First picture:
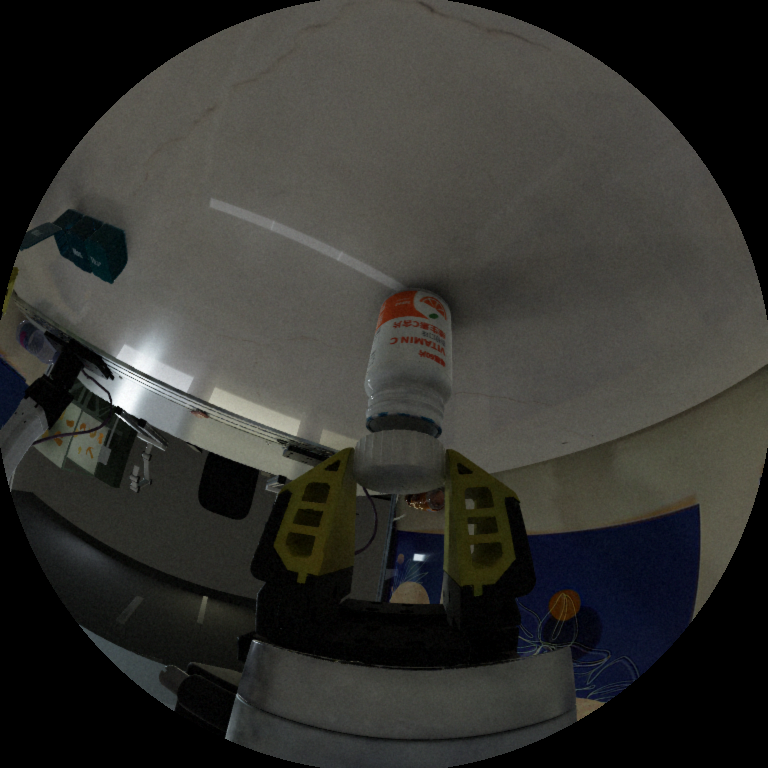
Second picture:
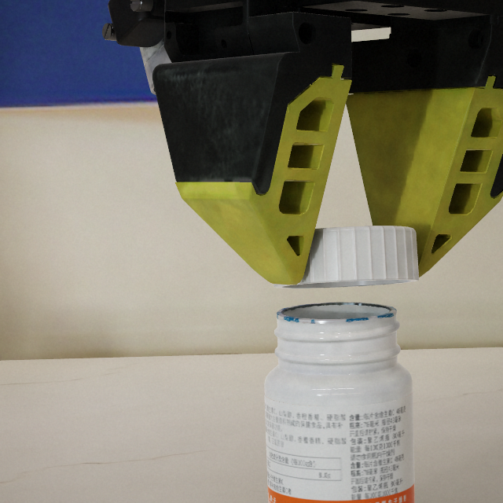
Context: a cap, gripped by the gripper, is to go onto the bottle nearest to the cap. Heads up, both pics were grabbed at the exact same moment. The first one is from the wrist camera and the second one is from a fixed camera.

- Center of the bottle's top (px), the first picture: x=403, y=430
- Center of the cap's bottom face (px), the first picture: x=400, y=451
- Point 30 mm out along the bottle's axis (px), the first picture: x=395, y=495
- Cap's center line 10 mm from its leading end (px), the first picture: x=399, y=471
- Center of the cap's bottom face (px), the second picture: x=346, y=284
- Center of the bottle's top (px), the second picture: x=336, y=310
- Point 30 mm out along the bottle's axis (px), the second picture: x=334, y=208
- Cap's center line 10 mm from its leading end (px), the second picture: x=344, y=249
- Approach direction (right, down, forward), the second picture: [0.03, 0.99, 0.11]
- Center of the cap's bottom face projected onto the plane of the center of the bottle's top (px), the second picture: x=347, y=312
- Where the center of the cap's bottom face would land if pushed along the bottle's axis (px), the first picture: x=402, y=435
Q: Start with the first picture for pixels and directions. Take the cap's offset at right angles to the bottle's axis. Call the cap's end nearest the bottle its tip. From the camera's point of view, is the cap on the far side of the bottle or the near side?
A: The far side
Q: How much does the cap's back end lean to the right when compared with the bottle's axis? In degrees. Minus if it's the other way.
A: 5
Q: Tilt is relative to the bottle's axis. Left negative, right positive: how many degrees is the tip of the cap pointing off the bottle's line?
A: -5°
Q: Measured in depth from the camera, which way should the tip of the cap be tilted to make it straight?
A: Toward the camera
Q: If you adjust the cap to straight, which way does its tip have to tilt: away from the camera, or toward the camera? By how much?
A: Toward the camera, 9 degrees
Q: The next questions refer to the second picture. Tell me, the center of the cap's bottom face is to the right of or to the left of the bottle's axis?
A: Right
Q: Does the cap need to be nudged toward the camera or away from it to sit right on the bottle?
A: Away from it
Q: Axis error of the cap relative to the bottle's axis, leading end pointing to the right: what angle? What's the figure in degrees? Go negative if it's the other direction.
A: 1
